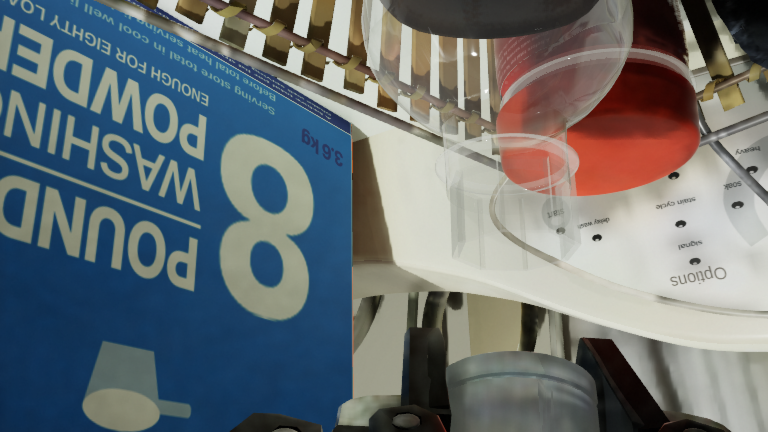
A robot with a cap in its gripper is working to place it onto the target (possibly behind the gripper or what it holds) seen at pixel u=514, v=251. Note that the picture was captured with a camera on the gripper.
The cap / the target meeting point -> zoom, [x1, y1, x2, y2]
[360, 72, 720, 432]
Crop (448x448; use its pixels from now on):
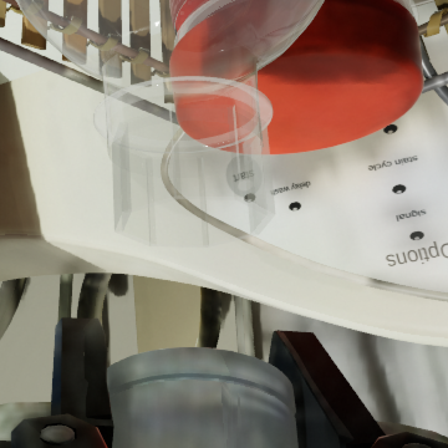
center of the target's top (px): (192, 223)
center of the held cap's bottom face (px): (192, 392)
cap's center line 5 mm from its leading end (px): (193, 422)
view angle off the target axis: 71°
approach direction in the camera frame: [0.00, -0.93, 0.38]
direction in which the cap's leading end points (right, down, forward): [0.06, -0.80, 0.60]
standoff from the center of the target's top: 27 mm
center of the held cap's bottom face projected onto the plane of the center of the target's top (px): (182, 229)
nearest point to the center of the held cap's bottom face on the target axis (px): (203, 389)
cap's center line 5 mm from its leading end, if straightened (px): (194, 425)
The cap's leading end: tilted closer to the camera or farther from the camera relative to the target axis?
farther
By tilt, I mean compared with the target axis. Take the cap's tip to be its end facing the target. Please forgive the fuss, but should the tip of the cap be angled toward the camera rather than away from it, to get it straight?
Yes
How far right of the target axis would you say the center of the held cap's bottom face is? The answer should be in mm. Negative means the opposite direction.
-2
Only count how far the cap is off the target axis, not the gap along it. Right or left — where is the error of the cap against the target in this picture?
Left
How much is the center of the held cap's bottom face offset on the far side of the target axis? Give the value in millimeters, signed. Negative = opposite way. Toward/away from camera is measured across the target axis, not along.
3
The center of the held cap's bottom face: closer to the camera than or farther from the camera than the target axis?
farther
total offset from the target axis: 3 mm
